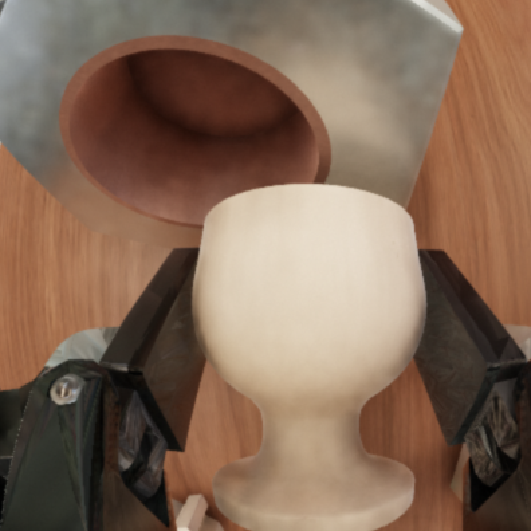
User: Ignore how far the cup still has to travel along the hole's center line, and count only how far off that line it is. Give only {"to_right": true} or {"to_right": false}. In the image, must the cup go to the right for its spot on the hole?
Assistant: {"to_right": false}

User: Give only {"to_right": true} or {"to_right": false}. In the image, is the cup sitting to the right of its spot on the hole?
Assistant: {"to_right": true}

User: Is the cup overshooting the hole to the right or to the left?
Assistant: right

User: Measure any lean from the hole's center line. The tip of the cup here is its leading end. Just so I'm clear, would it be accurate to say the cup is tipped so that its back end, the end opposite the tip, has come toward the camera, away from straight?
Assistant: No

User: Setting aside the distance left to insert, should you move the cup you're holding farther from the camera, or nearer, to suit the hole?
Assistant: Nearer

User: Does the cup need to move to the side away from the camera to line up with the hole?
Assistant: No
